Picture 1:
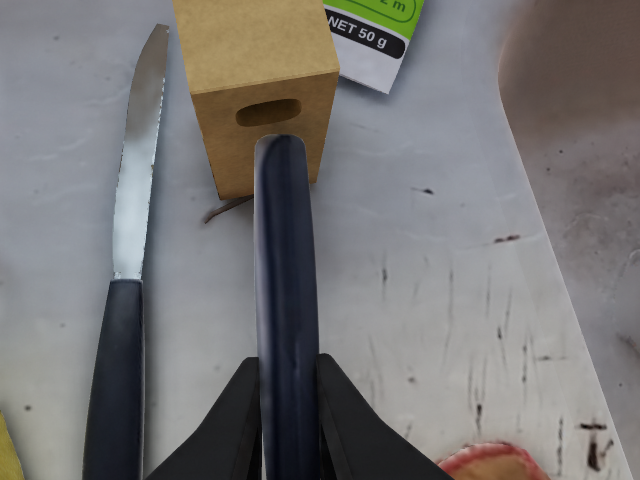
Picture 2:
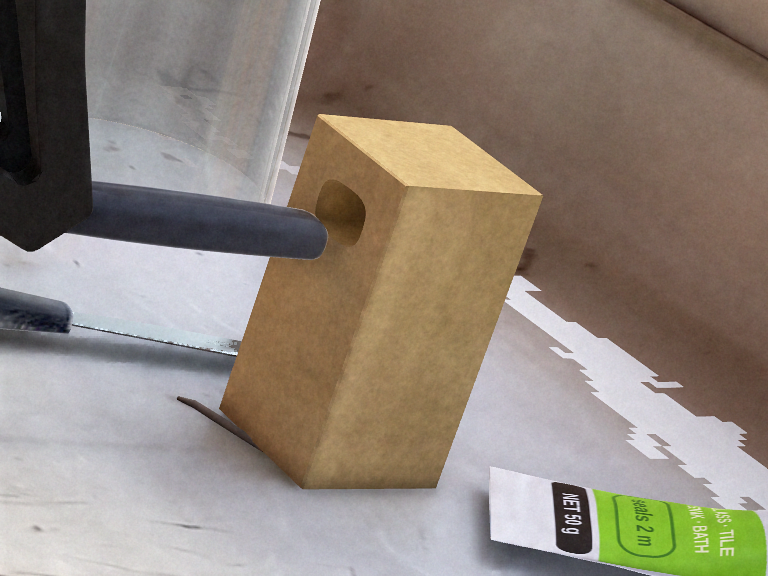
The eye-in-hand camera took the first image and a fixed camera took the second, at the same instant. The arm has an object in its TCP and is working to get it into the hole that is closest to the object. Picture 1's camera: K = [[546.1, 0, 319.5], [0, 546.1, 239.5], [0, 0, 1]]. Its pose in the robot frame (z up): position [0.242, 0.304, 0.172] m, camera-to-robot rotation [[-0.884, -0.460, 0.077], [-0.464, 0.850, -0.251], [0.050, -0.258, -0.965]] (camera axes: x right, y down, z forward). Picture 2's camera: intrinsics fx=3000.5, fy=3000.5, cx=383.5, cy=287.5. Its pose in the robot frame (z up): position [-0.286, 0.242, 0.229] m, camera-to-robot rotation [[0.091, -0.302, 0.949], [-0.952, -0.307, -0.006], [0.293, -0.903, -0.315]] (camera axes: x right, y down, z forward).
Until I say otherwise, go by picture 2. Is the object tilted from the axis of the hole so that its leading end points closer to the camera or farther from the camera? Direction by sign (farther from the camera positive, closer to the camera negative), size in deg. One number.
-10

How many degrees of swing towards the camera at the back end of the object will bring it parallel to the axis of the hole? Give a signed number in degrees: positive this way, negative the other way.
+10

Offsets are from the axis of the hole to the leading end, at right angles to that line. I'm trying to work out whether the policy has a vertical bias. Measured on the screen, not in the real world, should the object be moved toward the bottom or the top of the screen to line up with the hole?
Top

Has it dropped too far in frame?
Yes

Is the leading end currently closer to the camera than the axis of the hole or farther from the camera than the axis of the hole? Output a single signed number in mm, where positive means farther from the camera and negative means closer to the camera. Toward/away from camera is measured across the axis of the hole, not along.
+0.2

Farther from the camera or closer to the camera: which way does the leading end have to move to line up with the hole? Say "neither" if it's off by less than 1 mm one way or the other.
neither

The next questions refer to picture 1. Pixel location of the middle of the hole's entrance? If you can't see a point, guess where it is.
[268, 113]

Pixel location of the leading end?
[279, 136]

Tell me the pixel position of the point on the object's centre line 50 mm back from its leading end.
[287, 343]

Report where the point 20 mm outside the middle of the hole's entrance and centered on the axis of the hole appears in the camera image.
[286, 190]

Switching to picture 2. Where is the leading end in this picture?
[321, 236]

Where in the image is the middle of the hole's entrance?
[340, 212]

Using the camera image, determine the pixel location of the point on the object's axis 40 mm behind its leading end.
[135, 215]

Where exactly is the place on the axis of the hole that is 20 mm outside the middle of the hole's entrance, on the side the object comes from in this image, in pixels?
[258, 207]

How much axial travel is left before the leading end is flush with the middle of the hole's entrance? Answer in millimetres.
4.2 mm

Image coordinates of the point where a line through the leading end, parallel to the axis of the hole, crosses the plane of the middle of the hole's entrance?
[338, 237]

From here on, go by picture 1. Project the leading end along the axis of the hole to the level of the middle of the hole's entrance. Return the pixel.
[276, 120]

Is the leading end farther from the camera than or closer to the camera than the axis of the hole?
Farther

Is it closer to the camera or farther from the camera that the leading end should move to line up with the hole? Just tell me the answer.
Closer
